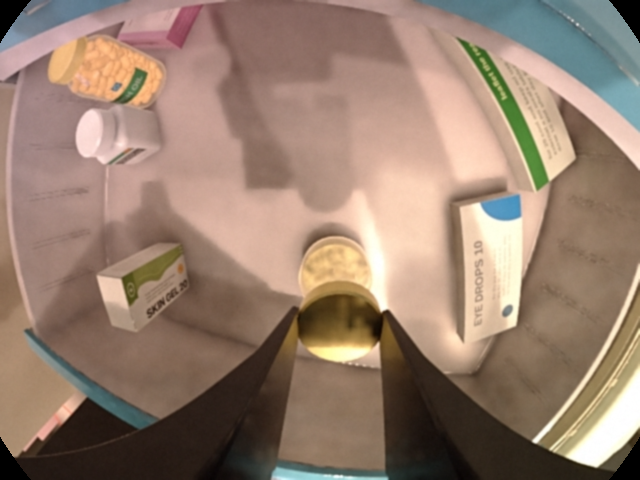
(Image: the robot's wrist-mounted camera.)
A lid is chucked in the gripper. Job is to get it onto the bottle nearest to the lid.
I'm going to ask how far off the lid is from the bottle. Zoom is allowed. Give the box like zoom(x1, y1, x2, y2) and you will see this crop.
zoom(210, 200, 390, 380)
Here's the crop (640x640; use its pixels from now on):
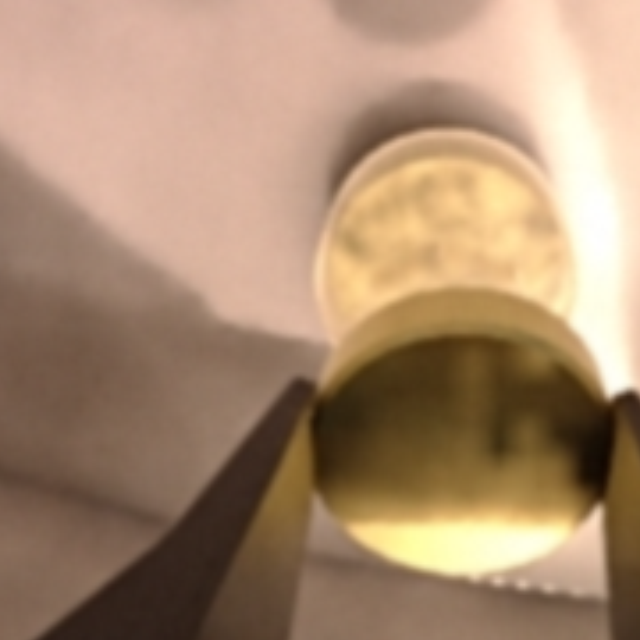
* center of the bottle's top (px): (447, 348)
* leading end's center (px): (462, 417)
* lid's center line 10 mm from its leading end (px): (462, 463)
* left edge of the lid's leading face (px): (316, 416)
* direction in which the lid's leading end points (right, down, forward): [0.07, -0.28, 0.96]
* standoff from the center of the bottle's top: 28.2 mm
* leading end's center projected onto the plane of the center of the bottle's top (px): (460, 320)

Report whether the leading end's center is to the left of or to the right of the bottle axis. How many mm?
right, 2.0 mm

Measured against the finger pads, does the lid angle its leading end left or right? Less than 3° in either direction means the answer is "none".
none

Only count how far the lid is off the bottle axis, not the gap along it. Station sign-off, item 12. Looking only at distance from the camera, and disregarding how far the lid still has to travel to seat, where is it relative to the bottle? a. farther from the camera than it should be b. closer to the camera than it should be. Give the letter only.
b

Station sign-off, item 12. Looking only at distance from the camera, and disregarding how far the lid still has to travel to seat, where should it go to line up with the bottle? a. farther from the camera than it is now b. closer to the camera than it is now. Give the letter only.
a
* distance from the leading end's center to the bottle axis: 5.3 mm
